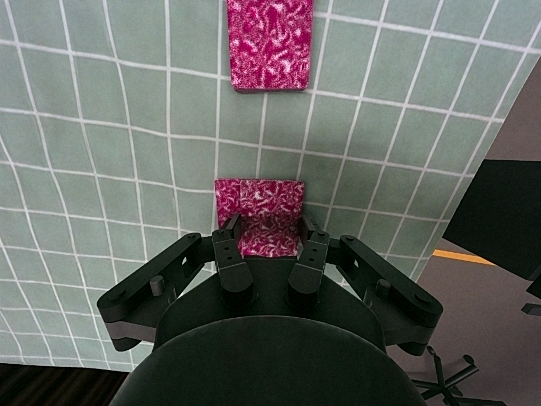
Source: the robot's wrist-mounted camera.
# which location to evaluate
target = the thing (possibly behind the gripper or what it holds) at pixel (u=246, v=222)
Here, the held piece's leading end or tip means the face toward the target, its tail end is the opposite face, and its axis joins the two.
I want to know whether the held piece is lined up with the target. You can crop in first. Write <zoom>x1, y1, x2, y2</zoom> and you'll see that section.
<zoom>150, 100, 350, 300</zoom>
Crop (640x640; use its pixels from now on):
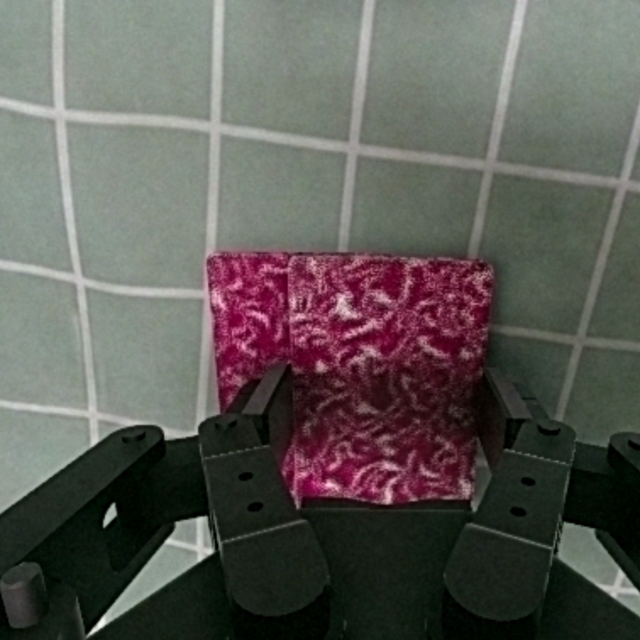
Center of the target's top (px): x=308, y=391
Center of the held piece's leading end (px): x=386, y=397
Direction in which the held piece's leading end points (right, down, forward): [0.00, -0.29, 0.96]
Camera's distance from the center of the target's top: 16.5 cm
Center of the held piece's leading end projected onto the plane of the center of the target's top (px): x=386, y=392
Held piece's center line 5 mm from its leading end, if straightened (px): x=386, y=404
